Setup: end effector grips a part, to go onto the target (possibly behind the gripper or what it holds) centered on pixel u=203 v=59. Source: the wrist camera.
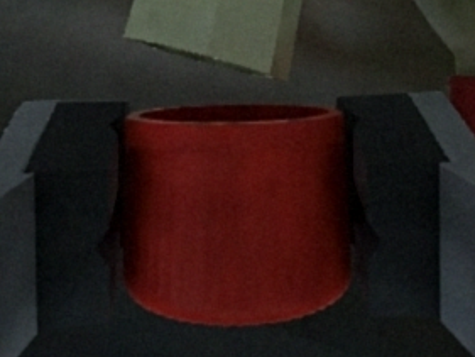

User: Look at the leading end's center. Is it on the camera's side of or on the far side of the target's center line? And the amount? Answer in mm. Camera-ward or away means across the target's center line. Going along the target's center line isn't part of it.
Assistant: Can't tell exactly from this view: probably between 12.0 mm to the camera's side and 7.0 mm to the far side. A closer look or another angle would help.

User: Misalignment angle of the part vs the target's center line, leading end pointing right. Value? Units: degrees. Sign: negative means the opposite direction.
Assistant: -15.0

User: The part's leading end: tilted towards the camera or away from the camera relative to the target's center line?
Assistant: Towards

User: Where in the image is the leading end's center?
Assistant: (233, 112)

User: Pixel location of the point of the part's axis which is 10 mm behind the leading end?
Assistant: (235, 197)

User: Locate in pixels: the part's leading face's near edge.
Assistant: (237, 124)

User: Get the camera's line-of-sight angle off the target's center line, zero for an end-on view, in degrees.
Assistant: 87.4

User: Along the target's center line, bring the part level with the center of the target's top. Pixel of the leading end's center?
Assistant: (242, 69)

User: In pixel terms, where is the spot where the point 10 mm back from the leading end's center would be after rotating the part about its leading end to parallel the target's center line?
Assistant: (216, 195)
